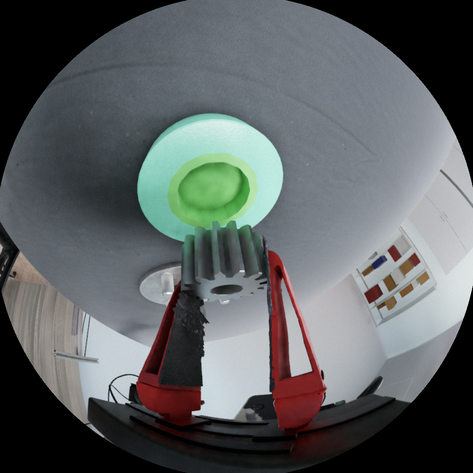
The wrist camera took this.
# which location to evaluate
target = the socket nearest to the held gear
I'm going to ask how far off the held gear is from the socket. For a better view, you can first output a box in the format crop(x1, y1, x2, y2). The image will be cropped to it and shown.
crop(120, 110, 320, 310)
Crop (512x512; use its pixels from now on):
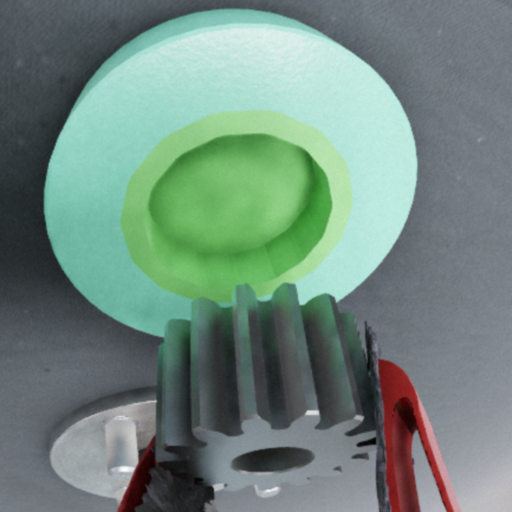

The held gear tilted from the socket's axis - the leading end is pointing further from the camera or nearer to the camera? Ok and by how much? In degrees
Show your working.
If it were straight, the held gear would be seen about 54° from end-on
It's seen about 57° from end-on
Its rear end leans 57 - 54 = 3° further from the camera, so its leading end points nearer to the camera
Answer: Nearer, 3°

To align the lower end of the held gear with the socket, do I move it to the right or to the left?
Right

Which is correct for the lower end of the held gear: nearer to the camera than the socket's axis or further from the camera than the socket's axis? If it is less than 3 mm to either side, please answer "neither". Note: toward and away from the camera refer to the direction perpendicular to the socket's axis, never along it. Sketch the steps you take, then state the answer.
Leading end at (259, 348), socket at (240, 220)
Gap along the axis ≈ 29.7 mm
Pushed straight in, it lands at (235, 257)
Its miss has a component of 34.6 px further from the camera
Scale that way ≈ 3.08 px/mm
Offset = 34.6 / 3.08 = 11.2 mm
Answer: Further

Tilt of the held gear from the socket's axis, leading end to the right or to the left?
Right

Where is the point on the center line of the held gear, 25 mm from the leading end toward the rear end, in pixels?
(272, 460)

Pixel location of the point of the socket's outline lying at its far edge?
(257, 285)

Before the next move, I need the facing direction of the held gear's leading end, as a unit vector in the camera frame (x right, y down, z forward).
[-0.14, -0.80, 0.59]

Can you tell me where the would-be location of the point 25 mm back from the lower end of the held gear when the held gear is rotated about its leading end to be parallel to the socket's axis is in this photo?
(289, 455)
